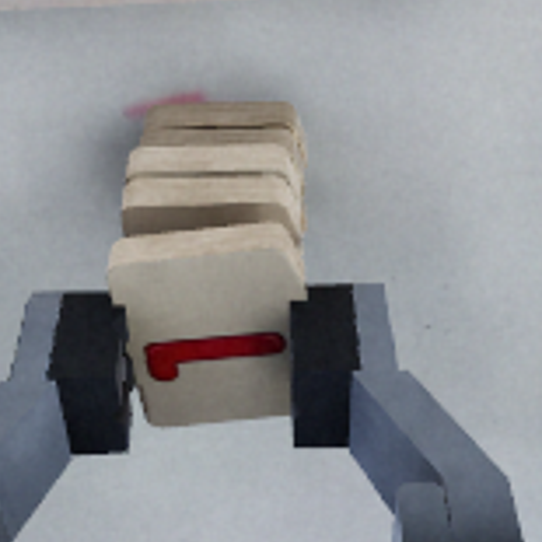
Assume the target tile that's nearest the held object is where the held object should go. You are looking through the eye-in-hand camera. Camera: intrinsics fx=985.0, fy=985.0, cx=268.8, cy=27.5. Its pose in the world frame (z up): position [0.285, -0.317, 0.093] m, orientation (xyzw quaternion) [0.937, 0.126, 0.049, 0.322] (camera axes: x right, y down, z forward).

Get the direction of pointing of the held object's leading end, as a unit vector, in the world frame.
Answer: [0.02, -0.13, -0.99]
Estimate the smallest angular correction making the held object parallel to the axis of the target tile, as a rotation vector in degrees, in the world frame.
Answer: [8, 1, 0]
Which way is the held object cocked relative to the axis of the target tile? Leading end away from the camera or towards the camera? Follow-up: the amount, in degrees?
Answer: Away, 7.8 degrees
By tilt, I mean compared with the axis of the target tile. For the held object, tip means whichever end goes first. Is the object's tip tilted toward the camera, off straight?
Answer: No.
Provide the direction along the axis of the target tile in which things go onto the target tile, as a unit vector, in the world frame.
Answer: [0.00, 0.00, -1.00]
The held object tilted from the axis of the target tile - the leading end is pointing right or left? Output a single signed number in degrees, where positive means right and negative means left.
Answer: -0.3
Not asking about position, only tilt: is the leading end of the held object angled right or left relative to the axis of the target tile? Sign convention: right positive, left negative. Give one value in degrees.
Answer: -0.3
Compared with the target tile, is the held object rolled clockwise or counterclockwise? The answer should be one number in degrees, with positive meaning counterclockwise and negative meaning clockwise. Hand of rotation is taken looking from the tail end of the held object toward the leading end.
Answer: 5.7
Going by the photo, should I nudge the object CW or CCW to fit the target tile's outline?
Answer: Nudge it 5.7° CW.
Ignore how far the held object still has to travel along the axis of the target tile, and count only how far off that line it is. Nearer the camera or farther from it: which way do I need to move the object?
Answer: Farther from it.
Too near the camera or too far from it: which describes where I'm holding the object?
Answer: Too near the camera.
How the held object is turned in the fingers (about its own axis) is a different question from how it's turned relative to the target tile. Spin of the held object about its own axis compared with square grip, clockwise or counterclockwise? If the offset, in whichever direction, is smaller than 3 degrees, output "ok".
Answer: Counterclockwise
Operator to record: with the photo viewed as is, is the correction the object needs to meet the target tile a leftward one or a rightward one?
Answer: Leftward
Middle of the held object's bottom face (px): (220, 314)
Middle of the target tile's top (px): (215, 277)
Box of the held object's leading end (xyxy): [107, 218, 321, 400]
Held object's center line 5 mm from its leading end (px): (219, 339)
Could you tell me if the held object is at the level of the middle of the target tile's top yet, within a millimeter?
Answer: No
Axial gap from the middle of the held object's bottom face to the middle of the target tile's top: 9.8 mm
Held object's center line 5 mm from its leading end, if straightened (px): (219, 342)
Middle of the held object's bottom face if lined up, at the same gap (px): (213, 328)
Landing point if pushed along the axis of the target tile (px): (221, 264)
